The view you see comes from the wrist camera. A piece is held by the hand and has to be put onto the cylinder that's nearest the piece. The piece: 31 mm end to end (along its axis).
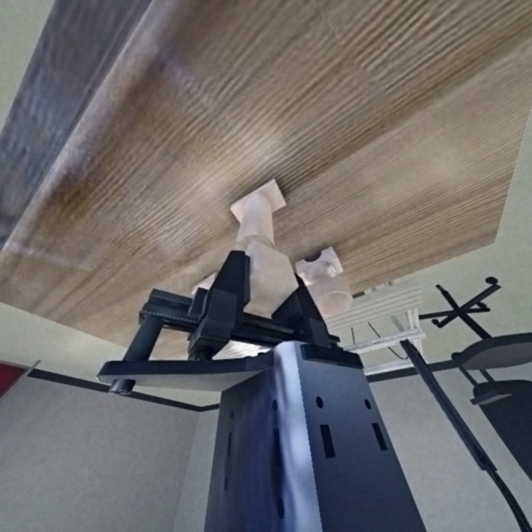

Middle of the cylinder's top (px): (254, 251)
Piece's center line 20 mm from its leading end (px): (262, 282)
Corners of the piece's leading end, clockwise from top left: (252, 238), (287, 255), (266, 282), (233, 270)
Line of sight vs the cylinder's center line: 35°
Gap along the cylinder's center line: 9 mm
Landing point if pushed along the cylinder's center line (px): (260, 256)
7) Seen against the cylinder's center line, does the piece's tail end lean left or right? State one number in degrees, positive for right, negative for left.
5
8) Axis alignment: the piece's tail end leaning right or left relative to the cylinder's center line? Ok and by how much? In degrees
Right, 5°
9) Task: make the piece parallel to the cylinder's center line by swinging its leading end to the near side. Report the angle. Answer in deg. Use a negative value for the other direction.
2
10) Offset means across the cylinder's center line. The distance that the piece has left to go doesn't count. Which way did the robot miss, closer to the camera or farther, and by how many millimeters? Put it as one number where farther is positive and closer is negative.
+4 mm
